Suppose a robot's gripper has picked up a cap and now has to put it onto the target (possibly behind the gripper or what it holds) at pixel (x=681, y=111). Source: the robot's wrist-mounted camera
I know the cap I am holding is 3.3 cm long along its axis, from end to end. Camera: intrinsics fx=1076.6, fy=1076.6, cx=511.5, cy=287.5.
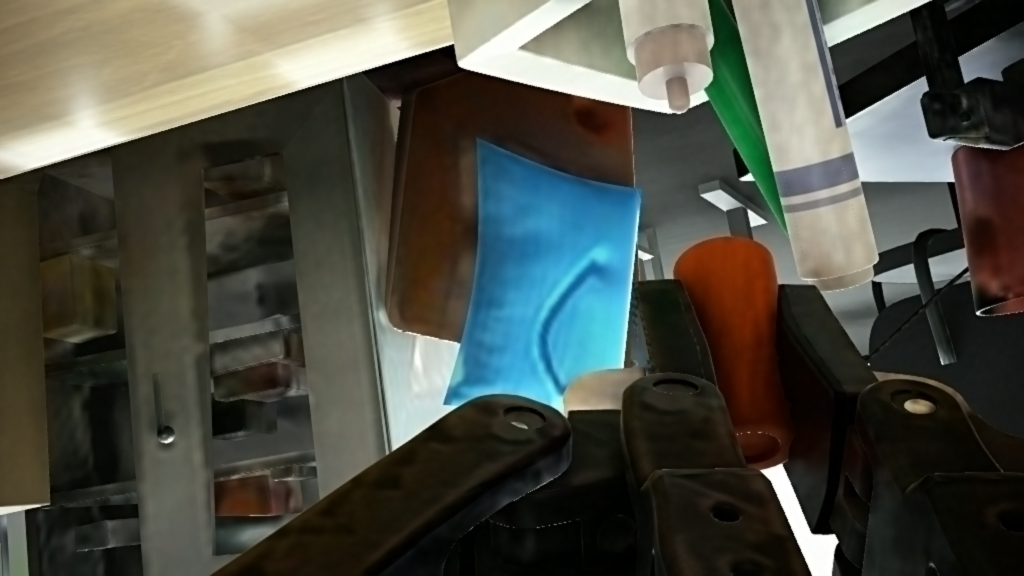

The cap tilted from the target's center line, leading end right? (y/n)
Yes
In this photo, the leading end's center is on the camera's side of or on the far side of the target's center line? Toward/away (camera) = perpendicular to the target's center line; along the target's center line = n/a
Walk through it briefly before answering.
Leading end at [723, 268], target at [681, 111]
Gap along the axis ≈ 25.3 mm
Pushed straight on, it lands at [693, 119]
Its miss has a component of 9.8 px away from the camera
Scale that way ≈ 1.99 px/mm
Offset = 9.8 / 1.99 = 4.9 mm
Answer: Far side
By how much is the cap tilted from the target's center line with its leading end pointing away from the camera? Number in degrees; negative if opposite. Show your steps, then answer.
If it were straight, the cap would be seen about 79° from end-on
It's seen about 51° from end-on
Its back end leans 79 - 51 = 28° towards the camera, so its leading end points away from the camera
Answer: 28
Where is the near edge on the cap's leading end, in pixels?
[718, 236]
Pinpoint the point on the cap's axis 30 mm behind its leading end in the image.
[746, 430]
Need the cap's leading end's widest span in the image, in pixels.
102 px
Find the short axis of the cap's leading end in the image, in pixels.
62 px
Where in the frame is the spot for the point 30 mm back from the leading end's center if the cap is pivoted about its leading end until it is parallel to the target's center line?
[760, 456]
